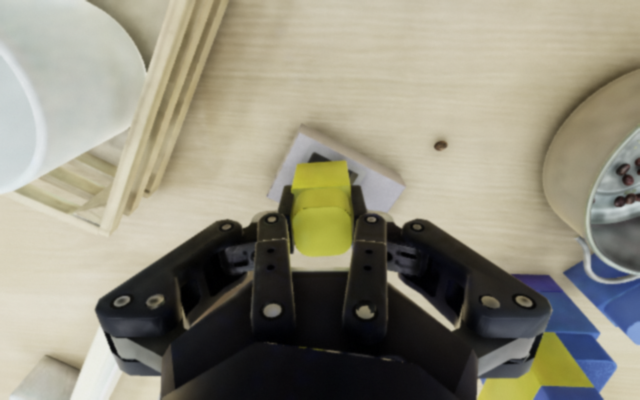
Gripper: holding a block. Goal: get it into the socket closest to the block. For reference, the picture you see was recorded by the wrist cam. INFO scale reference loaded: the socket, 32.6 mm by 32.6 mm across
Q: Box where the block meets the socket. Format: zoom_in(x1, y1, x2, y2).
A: zoom_in(270, 120, 420, 270)
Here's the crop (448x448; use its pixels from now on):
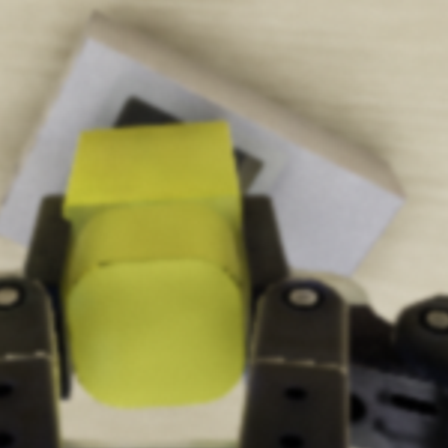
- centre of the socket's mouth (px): (162, 191)
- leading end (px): (159, 193)
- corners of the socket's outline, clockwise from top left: (130, 94), (266, 162), (192, 279), (62, 218)
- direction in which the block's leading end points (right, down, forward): [0.01, -0.44, 0.90]
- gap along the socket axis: 1 mm
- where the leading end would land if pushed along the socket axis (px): (159, 190)
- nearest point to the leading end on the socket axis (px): (162, 194)
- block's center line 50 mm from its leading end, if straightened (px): (157, 319)
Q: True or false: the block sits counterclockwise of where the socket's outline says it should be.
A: True.
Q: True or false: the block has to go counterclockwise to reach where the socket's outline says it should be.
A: False.
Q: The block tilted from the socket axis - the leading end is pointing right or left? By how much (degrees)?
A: 0°
